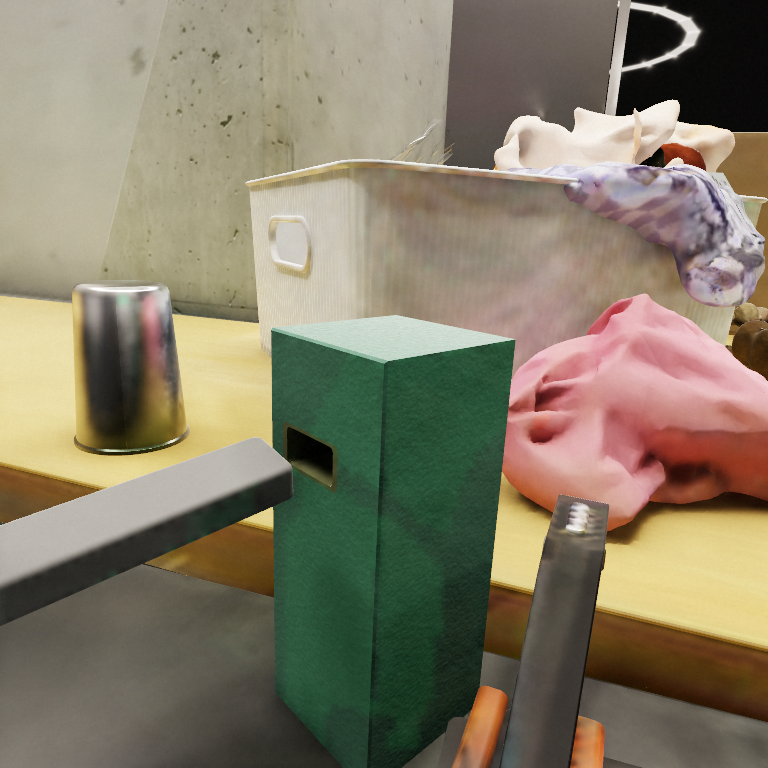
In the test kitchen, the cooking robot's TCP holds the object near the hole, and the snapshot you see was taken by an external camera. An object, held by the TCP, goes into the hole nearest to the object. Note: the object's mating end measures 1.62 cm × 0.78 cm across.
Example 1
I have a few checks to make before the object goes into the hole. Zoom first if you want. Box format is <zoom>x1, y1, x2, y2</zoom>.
<zoom>0, 310, 430, 740</zoom>
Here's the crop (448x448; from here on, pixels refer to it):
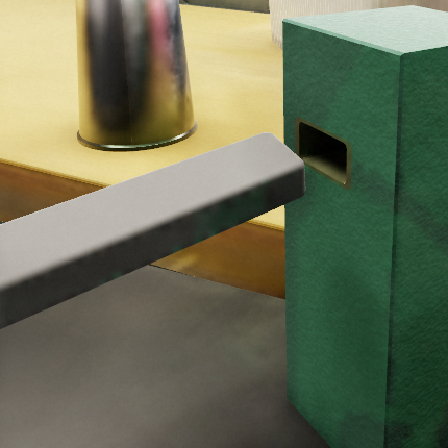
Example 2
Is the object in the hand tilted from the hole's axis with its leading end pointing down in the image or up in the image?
up
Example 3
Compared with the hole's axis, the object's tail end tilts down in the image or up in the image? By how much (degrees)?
5 degrees down
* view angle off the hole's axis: 58 degrees
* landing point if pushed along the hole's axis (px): [325, 150]
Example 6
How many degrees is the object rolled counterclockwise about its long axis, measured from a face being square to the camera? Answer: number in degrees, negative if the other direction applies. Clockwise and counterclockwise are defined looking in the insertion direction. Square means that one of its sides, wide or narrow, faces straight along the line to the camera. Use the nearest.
-35
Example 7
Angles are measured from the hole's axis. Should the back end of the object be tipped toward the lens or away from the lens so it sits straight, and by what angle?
Toward the lens, 4°
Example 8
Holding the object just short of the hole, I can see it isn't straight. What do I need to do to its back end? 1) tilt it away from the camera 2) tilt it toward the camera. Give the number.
2
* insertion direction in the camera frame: [0.74, -0.15, 0.66]
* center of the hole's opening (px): [321, 151]
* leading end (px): [290, 160]
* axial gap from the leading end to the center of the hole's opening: 8.8 mm
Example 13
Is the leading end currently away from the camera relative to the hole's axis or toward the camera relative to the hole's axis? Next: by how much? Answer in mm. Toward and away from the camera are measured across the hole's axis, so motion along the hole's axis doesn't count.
1.6 mm toward
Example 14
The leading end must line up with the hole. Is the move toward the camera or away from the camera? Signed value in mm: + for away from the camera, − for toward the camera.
1.6
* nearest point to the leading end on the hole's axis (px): [286, 161]
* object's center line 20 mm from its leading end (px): [196, 196]
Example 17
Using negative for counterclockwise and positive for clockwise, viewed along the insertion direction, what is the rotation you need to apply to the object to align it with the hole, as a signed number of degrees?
-6°
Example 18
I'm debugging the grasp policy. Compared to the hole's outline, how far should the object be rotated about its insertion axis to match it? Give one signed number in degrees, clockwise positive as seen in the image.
-6°
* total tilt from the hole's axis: 6 degrees
